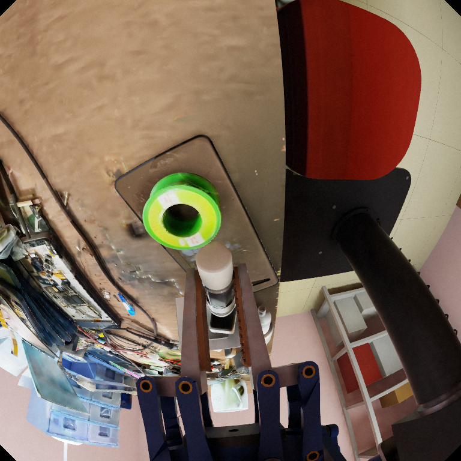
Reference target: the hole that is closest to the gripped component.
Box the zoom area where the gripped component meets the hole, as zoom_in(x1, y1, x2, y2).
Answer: zoom_in(140, 220, 300, 380)
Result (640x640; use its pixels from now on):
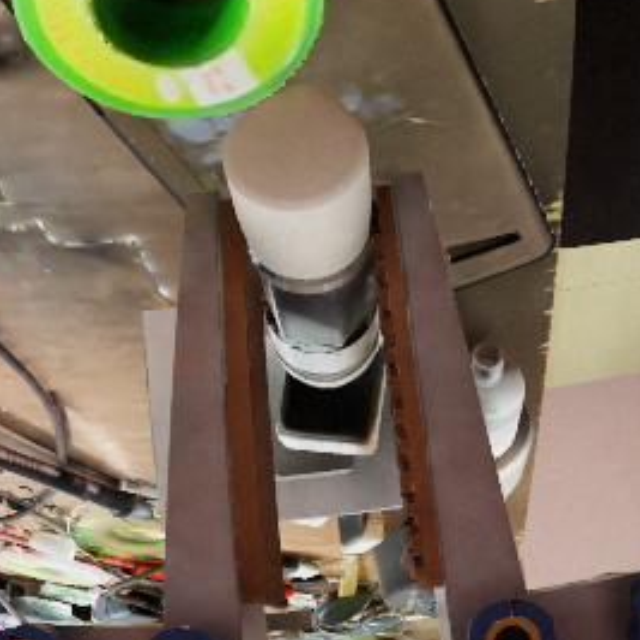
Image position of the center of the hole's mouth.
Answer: [292, 405]
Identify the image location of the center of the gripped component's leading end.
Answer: [337, 392]
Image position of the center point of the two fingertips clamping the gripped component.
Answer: [311, 234]
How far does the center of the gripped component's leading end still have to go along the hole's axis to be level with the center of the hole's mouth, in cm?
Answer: Hard to tell from nearly end-on: about 0.00 to 1.20 cm. A side view would settle it.
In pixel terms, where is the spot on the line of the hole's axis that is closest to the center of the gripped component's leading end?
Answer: [288, 404]
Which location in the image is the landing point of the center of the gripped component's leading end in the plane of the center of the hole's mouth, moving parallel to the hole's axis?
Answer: [339, 394]
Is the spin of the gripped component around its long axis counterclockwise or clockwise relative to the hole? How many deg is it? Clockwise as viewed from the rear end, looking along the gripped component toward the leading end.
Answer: Clockwise, 14°
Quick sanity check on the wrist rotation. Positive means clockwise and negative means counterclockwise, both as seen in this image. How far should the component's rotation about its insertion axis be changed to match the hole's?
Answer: -14°
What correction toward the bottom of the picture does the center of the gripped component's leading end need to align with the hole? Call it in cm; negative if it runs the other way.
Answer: 0.24
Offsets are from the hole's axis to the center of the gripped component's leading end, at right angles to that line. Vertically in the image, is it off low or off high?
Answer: High
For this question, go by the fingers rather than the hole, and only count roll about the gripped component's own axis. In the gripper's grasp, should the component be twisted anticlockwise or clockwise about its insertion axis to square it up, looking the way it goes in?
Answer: Anticlockwise
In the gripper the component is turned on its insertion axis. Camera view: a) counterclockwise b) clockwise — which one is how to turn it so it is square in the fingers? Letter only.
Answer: a
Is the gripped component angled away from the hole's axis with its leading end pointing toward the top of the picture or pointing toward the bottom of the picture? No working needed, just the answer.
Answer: Down
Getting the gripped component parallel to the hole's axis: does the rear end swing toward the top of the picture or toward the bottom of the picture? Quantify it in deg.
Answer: Down, 17°
